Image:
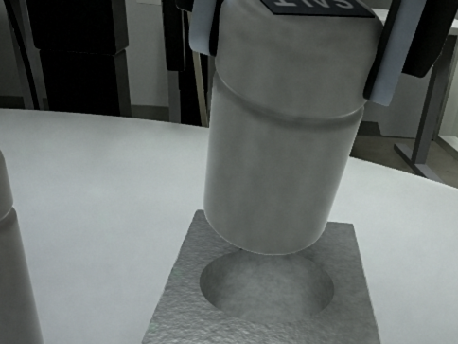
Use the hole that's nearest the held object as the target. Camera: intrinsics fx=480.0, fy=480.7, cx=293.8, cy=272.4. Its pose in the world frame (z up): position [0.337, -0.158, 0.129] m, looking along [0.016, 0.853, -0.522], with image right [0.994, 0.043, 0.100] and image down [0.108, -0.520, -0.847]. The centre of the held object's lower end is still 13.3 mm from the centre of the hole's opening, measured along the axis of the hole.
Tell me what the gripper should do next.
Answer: Tilt the held object's back end 6° left and 15° to the far side, pivoting on its bottom. Move the held object 2.4 mm right and 16.2 mm to the near side. Then guide it straight in.
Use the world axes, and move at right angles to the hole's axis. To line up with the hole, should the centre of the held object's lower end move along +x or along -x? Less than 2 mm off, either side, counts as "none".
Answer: +x
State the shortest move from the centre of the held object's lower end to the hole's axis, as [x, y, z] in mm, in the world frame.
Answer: [3.3, -16.1, 0.0]
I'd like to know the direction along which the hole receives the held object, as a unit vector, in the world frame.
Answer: [0.00, 0.00, -1.00]
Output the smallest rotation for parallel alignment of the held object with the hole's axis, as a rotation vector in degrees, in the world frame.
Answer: [-15, -7, 0]
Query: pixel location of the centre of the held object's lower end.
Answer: [264, 214]
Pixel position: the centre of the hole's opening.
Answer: [267, 281]
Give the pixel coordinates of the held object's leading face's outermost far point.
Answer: [269, 179]
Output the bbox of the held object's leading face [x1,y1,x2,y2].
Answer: [203, 178, 322, 258]
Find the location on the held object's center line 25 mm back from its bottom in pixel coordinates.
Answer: [279, 143]
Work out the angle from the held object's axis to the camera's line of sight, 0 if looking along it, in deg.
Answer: 50
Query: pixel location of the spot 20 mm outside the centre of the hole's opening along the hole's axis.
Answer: [273, 218]
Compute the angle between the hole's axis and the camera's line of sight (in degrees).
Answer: 57
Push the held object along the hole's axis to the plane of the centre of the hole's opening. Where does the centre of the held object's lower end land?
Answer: [261, 253]
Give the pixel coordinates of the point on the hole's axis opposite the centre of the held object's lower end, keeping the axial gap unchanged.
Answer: [271, 240]
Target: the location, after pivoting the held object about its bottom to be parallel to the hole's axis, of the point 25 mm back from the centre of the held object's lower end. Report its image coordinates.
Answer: [270, 131]
